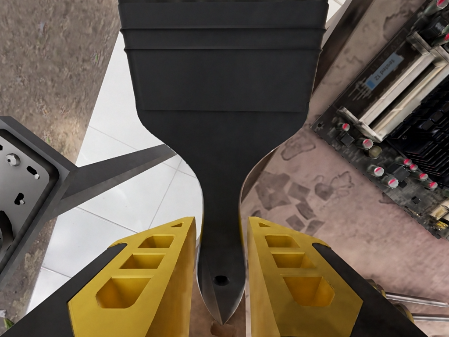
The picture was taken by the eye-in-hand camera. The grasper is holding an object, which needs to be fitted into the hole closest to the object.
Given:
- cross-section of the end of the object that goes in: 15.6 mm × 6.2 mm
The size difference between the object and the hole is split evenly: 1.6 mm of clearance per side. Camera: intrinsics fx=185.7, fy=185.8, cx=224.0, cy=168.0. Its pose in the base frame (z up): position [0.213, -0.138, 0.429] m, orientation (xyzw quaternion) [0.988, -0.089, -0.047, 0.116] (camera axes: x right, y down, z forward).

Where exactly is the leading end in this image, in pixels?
(221, 321)
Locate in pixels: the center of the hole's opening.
(223, 330)
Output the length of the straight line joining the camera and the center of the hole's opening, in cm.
17.2 cm
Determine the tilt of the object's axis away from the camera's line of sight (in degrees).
25
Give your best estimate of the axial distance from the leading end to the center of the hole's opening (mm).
1
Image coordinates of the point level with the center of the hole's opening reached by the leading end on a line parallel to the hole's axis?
(221, 323)
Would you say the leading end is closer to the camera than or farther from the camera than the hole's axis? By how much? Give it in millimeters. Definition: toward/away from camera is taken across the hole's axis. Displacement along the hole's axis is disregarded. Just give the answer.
3 mm farther
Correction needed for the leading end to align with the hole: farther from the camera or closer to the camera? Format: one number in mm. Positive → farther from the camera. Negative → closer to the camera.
-3
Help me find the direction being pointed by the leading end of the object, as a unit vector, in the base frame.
[-0.20, -0.96, -0.21]
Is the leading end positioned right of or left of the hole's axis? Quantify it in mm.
3 mm left
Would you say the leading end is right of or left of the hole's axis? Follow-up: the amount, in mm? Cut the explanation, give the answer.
3 mm left
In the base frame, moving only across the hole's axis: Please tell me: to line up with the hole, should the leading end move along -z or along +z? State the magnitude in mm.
4 mm +z
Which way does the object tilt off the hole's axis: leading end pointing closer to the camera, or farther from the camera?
Farther
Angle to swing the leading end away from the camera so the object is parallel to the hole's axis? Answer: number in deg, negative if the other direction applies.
-14
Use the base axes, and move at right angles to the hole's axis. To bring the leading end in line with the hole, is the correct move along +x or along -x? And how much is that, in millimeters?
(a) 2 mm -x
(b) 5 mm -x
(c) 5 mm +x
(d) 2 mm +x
d
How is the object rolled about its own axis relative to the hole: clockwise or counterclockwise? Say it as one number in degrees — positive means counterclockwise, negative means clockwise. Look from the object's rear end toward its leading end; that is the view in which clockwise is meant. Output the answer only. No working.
4
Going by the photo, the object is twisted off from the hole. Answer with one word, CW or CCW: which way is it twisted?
CCW
